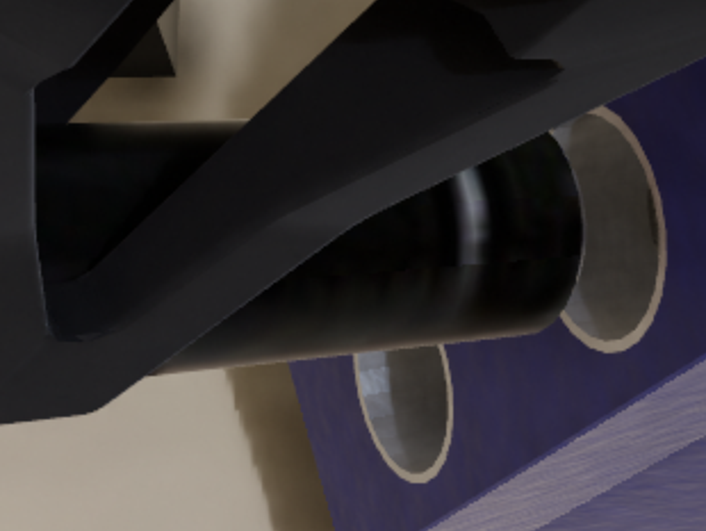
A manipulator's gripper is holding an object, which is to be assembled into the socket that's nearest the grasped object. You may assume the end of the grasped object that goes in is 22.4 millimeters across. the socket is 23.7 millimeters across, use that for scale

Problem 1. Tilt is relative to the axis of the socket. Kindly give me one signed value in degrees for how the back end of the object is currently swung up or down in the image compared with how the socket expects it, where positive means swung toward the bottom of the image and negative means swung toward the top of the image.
-3°
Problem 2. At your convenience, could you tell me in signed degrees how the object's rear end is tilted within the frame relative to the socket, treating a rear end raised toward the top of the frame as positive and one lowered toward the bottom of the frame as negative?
+3°
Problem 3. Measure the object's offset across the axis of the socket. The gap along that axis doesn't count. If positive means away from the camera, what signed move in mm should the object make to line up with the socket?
+0.9 mm
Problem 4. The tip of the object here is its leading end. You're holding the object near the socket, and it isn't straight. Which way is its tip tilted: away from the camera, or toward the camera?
away
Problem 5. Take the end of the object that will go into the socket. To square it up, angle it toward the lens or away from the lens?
Toward the lens
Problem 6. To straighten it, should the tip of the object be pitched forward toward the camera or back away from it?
The tip should be pitched forward toward the camera.
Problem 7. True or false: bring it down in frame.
True
